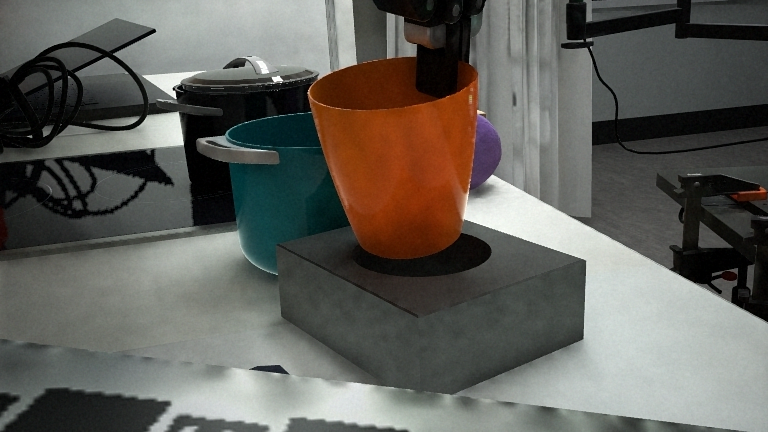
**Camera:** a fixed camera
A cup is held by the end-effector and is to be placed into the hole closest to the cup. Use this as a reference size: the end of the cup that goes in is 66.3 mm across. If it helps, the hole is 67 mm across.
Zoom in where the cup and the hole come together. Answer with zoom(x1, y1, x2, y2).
zoom(220, 0, 570, 350)
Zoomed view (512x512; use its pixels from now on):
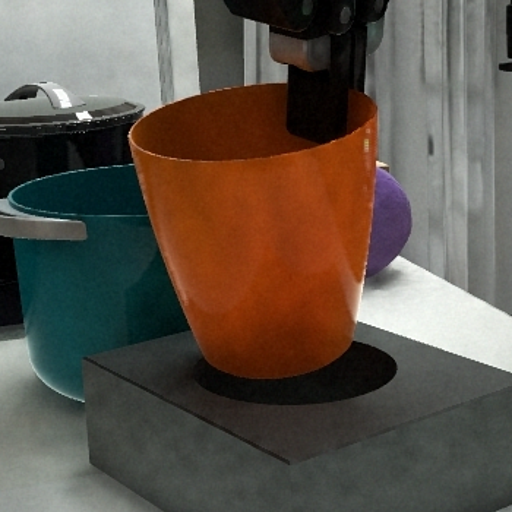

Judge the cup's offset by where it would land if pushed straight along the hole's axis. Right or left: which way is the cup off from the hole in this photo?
It's off to the left.

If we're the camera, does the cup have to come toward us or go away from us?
toward us

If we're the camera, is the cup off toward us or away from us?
away from us

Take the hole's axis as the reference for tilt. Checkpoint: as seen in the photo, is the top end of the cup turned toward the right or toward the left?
left

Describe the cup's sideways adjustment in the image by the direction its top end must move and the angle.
Right, 4°

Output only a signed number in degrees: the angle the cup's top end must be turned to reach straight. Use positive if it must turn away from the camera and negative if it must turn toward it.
10

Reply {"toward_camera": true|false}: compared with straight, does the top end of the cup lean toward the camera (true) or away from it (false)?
{"toward_camera": true}
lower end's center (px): (277, 342)
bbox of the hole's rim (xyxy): [192, 335, 397, 405]
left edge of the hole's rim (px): (192, 370)
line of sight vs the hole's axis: 70°
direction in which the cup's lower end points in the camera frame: [0.12, 0.89, 0.45]
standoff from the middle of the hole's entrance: 4.5 mm
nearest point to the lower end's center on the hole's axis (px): (294, 354)
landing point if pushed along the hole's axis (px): (277, 355)
